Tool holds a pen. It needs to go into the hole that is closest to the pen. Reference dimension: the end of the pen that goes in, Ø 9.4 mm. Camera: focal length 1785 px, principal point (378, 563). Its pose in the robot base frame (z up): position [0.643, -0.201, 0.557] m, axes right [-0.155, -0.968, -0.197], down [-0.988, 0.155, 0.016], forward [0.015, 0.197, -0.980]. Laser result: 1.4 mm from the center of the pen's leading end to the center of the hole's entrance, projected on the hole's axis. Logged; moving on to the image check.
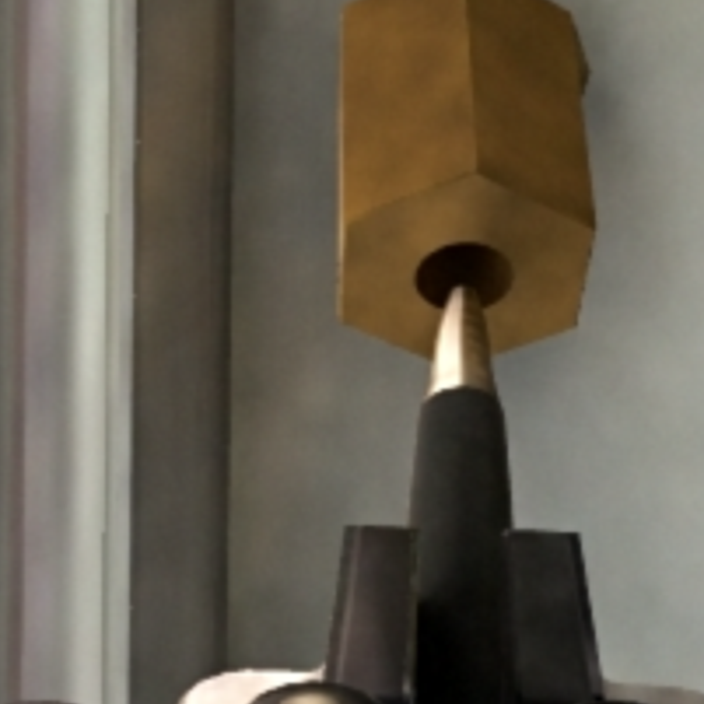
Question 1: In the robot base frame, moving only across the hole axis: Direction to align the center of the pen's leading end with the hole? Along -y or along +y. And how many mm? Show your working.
Move right ≈ 0.3 mm, along [-0.10, -0.98, -0.14]
Move farther from the camera ≈ -1.7 mm, along [-0.56, 0.17, -0.81]
y: 0.3 × -0.98 + -1.7 × 0.17 = -0.6 mm
Answer: -y, 0.6 mm

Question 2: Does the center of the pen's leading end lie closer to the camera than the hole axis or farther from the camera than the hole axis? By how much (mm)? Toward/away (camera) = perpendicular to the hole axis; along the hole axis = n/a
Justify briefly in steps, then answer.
Leading end at (463, 295), hole at (464, 278)
Gap along the axis ≈ 1.4 mm
Pushed straight in, it lands at (462, 287)
Its miss has a component of 9.7 px farther from the camera
Scale that way ≈ 5.58 px/mm
Offset = 9.7 / 5.58 = 1.7 mm
Answer: farther, 1.7 mm

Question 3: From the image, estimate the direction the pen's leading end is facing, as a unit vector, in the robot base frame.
[0.71, -0.01, -0.71]

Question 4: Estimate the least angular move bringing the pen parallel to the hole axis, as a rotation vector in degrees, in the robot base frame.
[0, -10, 1]

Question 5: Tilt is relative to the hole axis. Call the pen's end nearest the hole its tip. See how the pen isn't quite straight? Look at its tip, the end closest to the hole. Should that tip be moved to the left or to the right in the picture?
Left

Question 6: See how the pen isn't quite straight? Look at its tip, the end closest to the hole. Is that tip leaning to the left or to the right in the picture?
Right

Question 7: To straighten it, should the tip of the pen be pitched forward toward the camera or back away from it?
The tip should be pitched forward toward the camera.

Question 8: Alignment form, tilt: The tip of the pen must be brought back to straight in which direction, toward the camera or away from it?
The tip must be brought back 10° toward the camera.

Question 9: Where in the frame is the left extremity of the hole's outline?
(414, 281)

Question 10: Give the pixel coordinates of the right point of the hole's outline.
(514, 274)

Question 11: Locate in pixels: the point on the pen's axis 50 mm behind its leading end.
(458, 583)

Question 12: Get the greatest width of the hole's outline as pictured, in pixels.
99 px

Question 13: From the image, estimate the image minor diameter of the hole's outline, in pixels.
69 px

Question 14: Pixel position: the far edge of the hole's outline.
(466, 312)

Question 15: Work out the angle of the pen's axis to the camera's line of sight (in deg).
37°
